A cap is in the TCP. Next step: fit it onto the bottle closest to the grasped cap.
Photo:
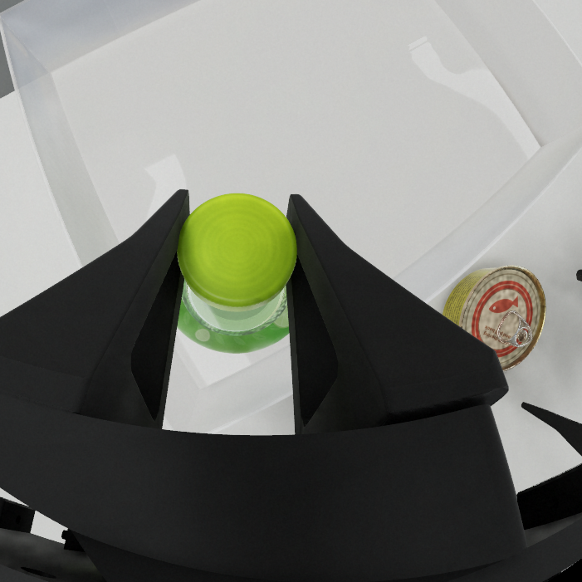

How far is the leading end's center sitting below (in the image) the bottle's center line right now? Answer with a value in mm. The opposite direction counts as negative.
-9
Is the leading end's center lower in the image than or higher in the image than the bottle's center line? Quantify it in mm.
9 mm higher
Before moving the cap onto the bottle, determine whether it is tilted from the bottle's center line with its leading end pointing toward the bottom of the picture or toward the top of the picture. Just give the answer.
down
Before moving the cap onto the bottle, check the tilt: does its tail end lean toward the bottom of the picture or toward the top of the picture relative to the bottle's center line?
up
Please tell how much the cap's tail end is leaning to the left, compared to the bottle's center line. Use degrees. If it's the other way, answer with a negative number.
-1
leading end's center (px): x=236, y=256
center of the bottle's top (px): x=235, y=288
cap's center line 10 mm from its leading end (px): x=237, y=248
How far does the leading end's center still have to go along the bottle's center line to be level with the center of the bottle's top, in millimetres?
Hard to tell when looking along the axis: roughly 1 to 14 mm. A look from the side would settle it.
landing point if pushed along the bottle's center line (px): x=236, y=256
